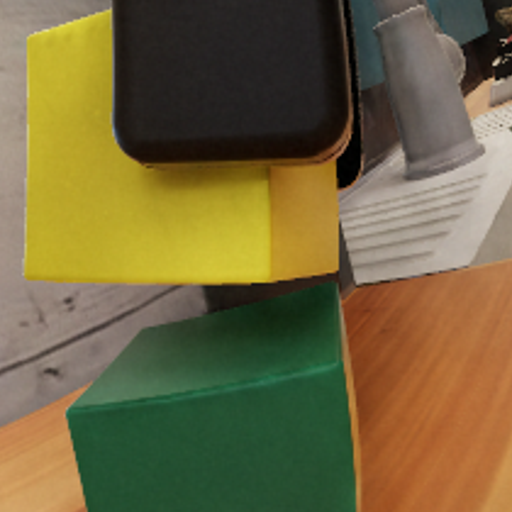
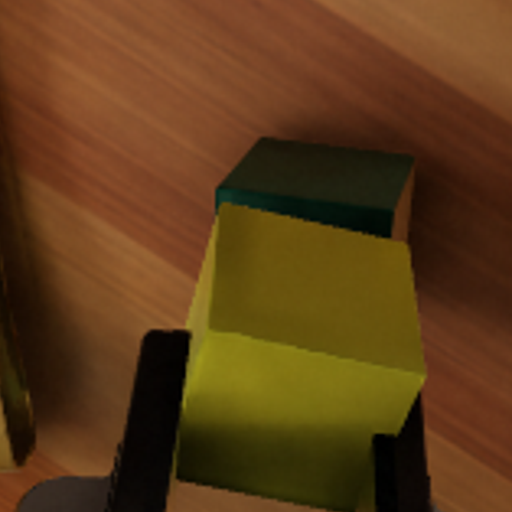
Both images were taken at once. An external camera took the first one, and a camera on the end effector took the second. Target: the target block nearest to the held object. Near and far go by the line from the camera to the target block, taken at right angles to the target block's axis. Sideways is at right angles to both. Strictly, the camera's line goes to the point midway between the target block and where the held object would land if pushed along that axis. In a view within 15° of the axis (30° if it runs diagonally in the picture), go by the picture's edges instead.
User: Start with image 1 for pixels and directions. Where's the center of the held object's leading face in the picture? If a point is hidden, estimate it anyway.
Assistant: (193, 279)
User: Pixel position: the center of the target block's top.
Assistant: (219, 341)
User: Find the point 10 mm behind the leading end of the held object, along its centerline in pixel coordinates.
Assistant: (194, 194)
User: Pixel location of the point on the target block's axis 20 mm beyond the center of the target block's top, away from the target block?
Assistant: (178, 177)
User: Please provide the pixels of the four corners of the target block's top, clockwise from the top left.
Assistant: (139, 327), (337, 277), (344, 360), (59, 411)
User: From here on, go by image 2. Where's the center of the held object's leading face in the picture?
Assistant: (290, 294)
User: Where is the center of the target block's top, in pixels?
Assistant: (297, 281)
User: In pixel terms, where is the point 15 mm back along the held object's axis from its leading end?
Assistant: (289, 359)
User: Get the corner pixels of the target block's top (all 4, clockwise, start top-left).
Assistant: (213, 186), (395, 210), (377, 375), (208, 345)
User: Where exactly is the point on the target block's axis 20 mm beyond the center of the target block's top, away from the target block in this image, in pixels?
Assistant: (267, 337)
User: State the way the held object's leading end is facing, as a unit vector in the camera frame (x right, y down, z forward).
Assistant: [0.05, -0.58, 0.81]
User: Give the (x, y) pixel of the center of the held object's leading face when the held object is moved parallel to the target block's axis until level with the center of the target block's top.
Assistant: (301, 274)
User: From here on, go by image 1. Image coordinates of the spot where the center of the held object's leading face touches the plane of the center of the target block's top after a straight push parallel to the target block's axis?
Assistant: (208, 342)
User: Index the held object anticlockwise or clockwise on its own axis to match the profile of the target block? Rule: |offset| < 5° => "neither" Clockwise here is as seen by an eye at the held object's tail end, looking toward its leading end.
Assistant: Anticlockwise
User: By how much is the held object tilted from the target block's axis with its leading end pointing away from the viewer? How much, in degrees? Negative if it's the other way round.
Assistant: -10
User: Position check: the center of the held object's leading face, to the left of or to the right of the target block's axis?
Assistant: Left
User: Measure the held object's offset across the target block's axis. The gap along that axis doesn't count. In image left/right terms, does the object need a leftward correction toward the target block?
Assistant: No
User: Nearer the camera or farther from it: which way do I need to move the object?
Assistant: Nearer the camera.
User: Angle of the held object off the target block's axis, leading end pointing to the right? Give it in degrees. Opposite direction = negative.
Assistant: -15
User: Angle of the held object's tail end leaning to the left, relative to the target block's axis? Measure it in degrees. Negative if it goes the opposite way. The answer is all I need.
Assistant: -15
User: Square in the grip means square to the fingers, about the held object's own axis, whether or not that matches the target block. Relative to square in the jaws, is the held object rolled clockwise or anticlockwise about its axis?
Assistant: Clockwise
